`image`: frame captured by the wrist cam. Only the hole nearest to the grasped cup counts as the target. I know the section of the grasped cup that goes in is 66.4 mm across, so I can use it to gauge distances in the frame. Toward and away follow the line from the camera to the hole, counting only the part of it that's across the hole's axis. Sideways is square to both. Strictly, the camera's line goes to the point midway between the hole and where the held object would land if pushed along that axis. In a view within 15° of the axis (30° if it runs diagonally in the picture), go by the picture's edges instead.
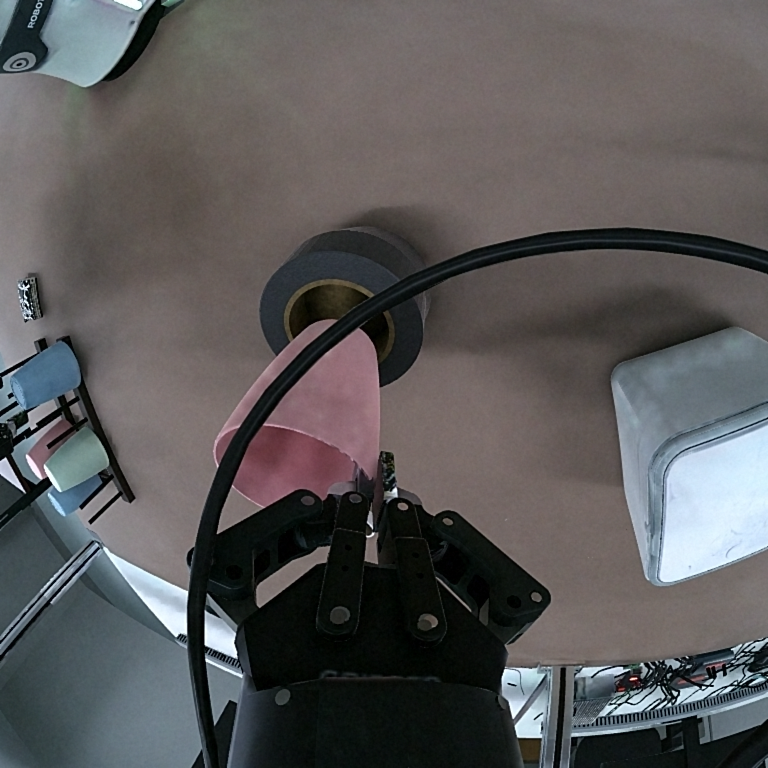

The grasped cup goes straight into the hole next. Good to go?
Not yet. Shift the grasped cup 5 mm left and 14 mm toward the camera. Then guide it straight in.
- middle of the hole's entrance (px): (337, 330)
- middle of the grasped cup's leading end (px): (337, 352)
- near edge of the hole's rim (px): (354, 288)
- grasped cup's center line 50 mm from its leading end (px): (318, 403)
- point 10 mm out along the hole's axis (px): (334, 339)
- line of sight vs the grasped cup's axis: 39°
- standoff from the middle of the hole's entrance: 4 mm
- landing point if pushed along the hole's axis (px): (338, 348)
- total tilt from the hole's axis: 1°
